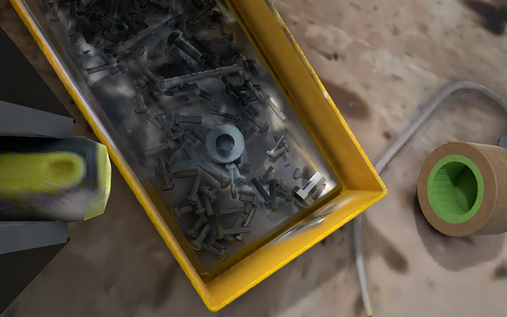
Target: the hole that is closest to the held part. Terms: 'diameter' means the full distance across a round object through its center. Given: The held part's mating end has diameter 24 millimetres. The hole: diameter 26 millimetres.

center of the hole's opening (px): [454, 188]
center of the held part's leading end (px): [110, 179]
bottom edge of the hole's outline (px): [454, 216]
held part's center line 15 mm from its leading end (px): [52, 179]
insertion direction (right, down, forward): [0.77, 0.08, 0.63]
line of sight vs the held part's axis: 87.5°
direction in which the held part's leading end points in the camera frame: [0.93, 0.04, 0.37]
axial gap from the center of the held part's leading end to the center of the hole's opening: 165.2 mm
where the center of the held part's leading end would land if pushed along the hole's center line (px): [460, 189]
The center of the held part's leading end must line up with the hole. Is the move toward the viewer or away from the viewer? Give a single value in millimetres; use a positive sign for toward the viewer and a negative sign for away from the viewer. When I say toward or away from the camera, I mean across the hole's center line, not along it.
-3.3
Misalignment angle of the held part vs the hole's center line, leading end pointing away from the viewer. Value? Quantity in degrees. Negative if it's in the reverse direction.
-17.7
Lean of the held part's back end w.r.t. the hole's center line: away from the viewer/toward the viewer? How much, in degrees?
17.7° away
